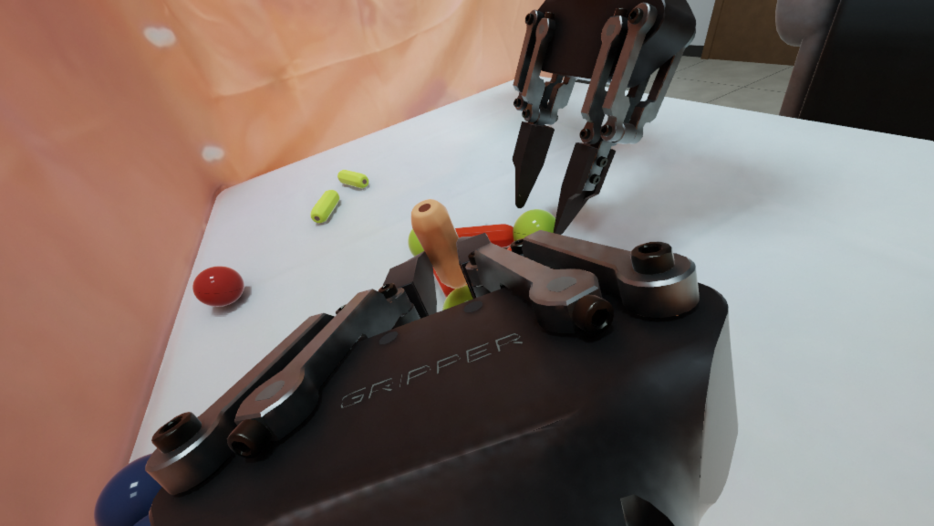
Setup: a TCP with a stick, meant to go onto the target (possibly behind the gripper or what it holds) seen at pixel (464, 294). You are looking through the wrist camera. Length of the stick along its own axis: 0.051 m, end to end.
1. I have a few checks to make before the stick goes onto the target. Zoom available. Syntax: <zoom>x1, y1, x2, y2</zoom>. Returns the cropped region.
<zoom>380, 180, 570, 370</zoom>
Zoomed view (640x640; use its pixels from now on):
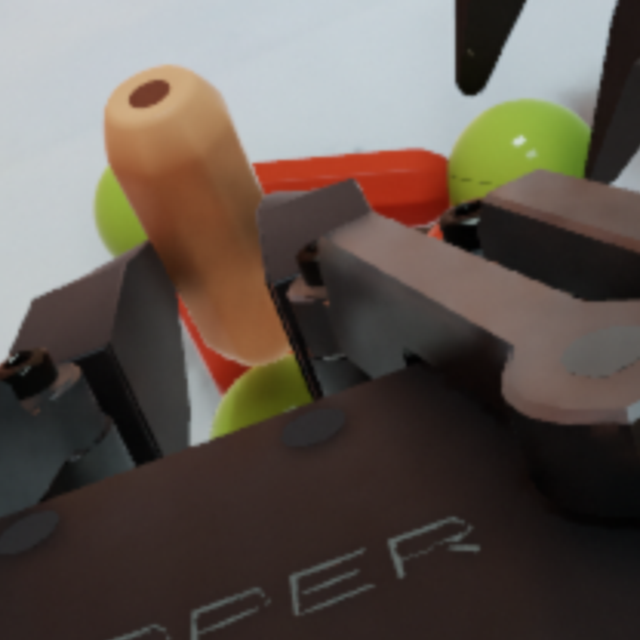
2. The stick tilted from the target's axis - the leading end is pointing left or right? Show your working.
Leading end at (265, 336)
50 mm back along its center line: (150, 97)
If it were straight, that would be at (183, 80)
The difference has a component of 35.9 px left
At about 7.5 px/mm, that's 35.9 / 7.5 = 4.8 mm
Its upper end leans asin(4.8 / 50) = 6° that way, so its leading end points right
Answer: right
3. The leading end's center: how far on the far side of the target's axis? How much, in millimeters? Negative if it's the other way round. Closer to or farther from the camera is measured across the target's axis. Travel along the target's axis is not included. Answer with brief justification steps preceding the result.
Leading end at (265, 336), target at (284, 385)
Gap along the axis ≈ 9.8 mm
Pushed straight on, it lands at (278, 375)
Its miss has a component of 11.0 px farther from the camera
Scale that way ≈ 4.26 px/mm
Offset = 11.0 / 4.26 = 2.6 mm
Answer: 2.6
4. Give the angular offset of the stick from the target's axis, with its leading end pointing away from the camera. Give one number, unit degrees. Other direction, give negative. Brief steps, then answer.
Leading end at (265, 336)
50 mm back along its center line: (150, 97)
If it were straight, that would be at (183, 80)
The difference has a component of 4.9 px closer to the camera
At about 3.78 px/mm, that's 4.9 / 3.78 = 1.3 mm
Its upper end leans asin(1.3 / 50) = 1° that way, so its leading end points farther from the camera
Answer: 1
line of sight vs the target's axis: 43°
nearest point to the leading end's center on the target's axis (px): (272, 346)
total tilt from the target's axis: 6°
